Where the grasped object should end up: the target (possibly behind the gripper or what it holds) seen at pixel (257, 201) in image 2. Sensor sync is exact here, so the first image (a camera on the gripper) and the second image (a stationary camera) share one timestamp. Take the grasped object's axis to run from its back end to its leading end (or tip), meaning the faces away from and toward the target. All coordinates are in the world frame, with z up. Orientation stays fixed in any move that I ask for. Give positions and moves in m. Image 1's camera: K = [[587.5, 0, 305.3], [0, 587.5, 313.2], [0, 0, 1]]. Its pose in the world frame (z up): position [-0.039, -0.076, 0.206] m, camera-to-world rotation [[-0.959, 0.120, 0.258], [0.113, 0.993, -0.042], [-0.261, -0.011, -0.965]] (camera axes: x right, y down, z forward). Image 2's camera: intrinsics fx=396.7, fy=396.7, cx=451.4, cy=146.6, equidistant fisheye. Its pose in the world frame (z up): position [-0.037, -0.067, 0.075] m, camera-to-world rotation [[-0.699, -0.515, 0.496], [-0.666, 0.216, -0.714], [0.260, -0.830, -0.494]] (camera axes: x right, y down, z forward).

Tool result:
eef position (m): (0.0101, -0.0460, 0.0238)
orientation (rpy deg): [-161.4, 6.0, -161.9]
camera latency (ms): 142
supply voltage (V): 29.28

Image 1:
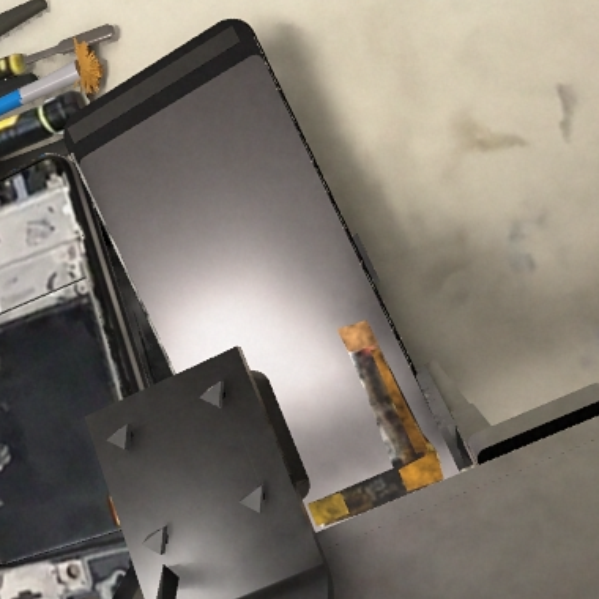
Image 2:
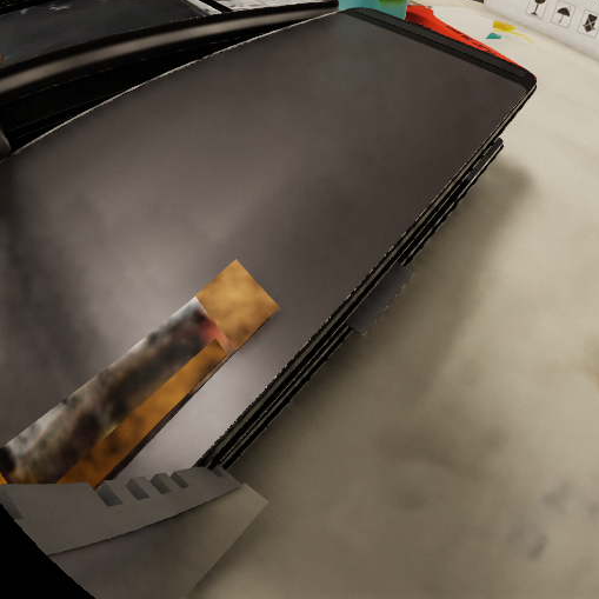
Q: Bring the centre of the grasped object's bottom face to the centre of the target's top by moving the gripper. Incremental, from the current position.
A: (-0.0035, 0.0008, -0.0107)
